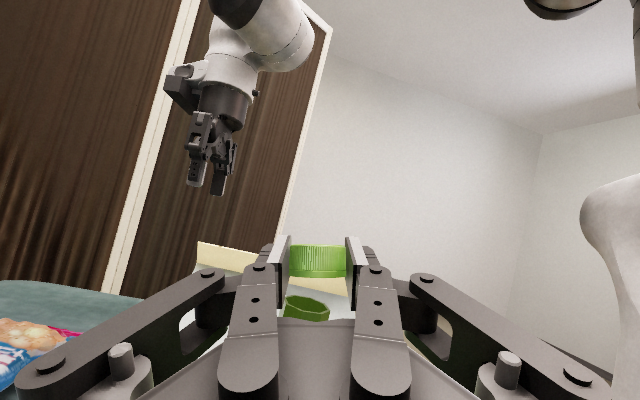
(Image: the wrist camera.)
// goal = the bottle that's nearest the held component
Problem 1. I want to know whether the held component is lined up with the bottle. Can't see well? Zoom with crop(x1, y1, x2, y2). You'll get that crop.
crop(260, 230, 370, 340)
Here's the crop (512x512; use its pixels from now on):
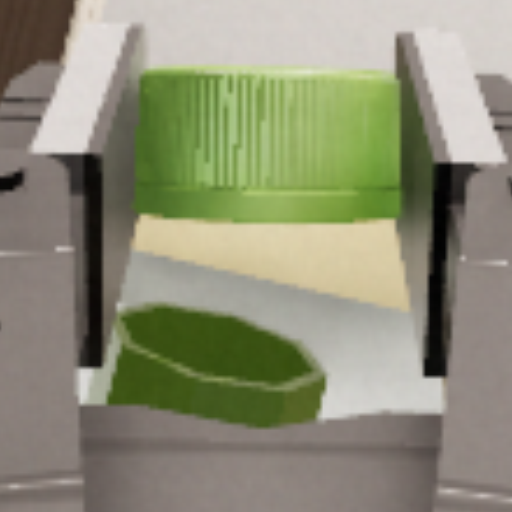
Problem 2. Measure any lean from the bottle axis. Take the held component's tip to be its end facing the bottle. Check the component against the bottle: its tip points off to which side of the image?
Right
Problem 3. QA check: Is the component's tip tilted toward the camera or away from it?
The tip is tilted 7° toward the camera.
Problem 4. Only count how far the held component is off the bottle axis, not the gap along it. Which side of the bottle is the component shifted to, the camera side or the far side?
The far side, 4 mm.
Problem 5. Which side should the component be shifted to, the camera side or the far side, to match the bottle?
The camera side, 4 mm.
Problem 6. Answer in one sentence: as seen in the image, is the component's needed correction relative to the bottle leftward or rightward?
Its needed correction is leftward.
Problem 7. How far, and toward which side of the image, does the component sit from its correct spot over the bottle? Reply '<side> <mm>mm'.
right 2mm
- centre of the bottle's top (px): (217, 343)
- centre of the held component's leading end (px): (267, 212)
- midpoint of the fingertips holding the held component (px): (268, 127)
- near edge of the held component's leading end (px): (261, 223)
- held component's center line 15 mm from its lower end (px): (269, 77)
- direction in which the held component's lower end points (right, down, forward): [-0.02, 0.98, -0.18]
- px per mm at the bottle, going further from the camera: 2.9
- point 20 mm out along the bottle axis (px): (261, 162)
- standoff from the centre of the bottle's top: 14 mm
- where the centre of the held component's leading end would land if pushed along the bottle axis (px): (237, 336)
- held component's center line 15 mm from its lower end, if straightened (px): (299, 81)
